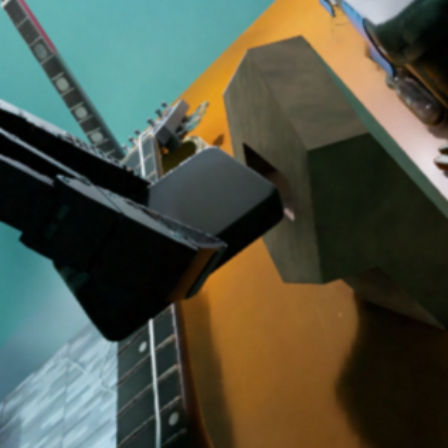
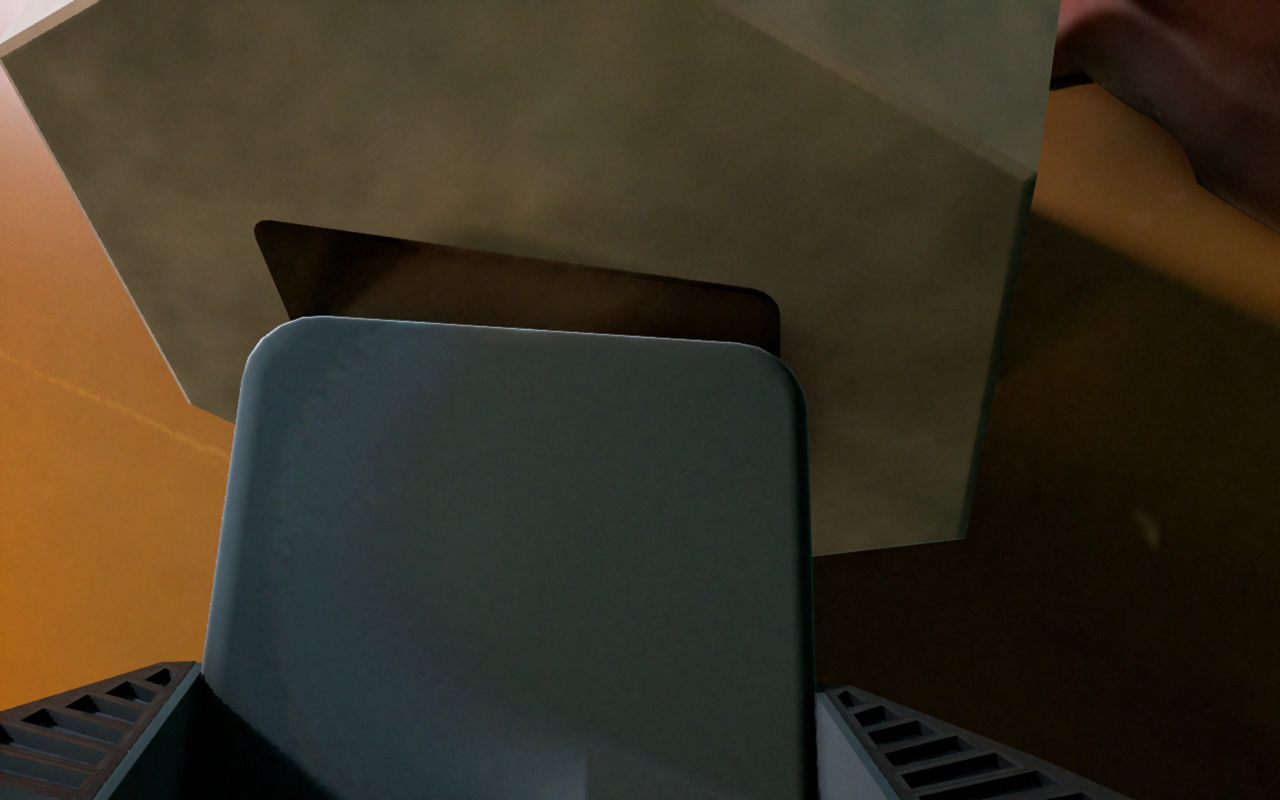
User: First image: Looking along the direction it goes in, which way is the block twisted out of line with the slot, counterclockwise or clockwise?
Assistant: It's twisted 13° clockwise out of line.
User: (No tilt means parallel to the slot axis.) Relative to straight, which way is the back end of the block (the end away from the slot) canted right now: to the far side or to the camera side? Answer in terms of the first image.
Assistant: Camera side
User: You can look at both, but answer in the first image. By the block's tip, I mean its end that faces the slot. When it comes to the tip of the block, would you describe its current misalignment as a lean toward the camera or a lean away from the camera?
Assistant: Away
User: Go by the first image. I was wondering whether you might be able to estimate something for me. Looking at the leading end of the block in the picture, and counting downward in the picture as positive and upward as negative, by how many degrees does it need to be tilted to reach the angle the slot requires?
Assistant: +18°
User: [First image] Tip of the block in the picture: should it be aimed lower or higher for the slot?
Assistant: lower
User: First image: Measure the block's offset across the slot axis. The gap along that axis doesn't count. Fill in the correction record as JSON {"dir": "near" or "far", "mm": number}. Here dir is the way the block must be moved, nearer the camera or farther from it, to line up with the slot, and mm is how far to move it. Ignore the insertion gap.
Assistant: {"dir": "far", "mm": 8.4}
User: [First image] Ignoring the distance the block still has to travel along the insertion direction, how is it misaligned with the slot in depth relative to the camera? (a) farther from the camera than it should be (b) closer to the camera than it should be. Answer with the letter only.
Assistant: b
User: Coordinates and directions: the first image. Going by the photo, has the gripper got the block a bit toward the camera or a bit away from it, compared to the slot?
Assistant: A bit toward the camera, 8.4 mm.
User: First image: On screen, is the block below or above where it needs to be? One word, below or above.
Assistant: above
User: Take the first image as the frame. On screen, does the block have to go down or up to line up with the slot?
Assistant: Down
